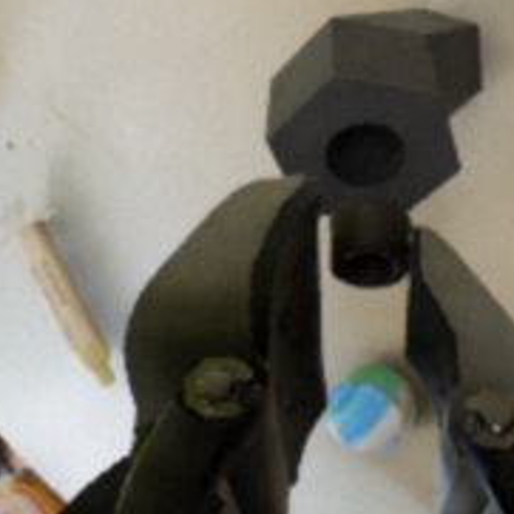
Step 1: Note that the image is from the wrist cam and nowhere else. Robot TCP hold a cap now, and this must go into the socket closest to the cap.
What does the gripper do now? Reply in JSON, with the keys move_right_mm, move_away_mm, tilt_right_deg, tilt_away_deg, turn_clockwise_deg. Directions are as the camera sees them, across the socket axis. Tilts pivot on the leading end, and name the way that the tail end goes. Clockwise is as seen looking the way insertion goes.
{"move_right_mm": 0.4, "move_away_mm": -5.0, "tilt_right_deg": 5, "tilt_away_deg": -7, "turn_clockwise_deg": 0}
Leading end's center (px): (370, 222)
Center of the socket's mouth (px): (366, 156)
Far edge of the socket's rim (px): (368, 187)
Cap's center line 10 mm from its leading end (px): (369, 264)
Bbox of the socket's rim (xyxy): [325, 123, 406, 187]
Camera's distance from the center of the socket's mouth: 14.1 cm
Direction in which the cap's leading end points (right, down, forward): [0.05, -0.80, 0.60]

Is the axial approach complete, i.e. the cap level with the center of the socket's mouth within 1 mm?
No
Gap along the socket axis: 14.8 mm
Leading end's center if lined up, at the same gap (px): (370, 204)
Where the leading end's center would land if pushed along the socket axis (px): (365, 174)
